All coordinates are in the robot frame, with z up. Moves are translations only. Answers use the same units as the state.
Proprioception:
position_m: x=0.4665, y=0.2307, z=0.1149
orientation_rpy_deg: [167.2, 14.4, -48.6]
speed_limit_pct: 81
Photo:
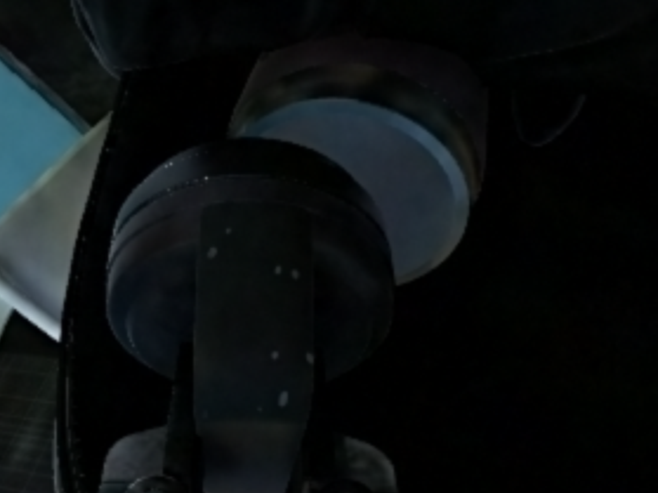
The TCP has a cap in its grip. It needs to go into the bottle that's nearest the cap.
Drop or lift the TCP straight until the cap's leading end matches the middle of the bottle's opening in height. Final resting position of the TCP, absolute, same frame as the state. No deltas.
x=0.4665, y=0.2307, z=0.0941
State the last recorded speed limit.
81%
